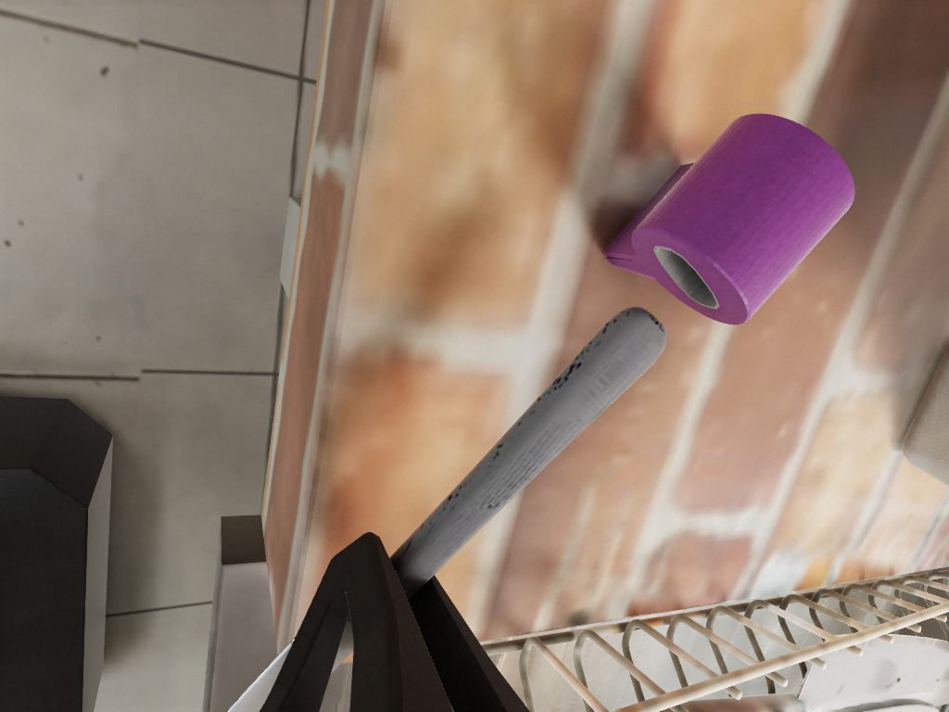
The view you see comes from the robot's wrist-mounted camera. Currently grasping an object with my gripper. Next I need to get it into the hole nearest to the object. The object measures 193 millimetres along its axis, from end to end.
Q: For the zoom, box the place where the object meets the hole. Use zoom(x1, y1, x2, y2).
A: zoom(510, 190, 810, 490)
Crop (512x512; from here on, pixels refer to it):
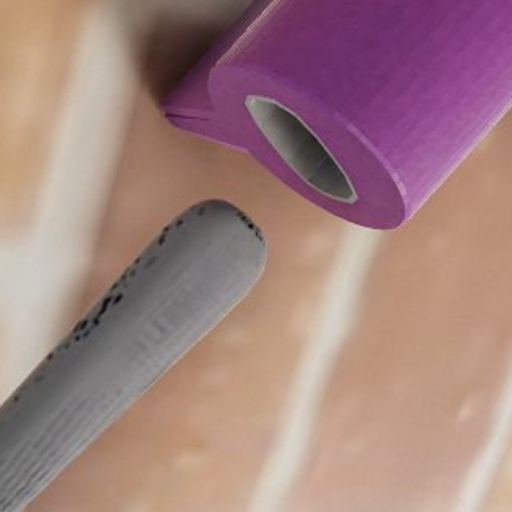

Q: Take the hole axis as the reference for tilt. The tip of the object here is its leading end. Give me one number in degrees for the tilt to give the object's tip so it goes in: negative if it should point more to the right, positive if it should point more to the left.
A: +2°

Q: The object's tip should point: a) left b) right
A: a

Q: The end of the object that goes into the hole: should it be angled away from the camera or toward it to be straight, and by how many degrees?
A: Away from the camera, 7°

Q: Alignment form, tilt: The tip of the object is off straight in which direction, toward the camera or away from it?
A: The tip is off straight by 7° toward the camera.

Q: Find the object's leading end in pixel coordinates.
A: (247, 218)

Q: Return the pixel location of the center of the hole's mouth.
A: (301, 150)

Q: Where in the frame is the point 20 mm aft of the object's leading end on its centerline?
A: (139, 327)

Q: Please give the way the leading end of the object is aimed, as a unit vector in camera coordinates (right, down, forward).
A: [0.68, -0.72, -0.12]

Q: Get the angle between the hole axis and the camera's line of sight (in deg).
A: 71

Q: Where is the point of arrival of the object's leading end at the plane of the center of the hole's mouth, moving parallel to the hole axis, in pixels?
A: (305, 154)

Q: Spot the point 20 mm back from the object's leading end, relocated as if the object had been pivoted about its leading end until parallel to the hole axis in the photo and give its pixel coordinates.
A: (145, 331)
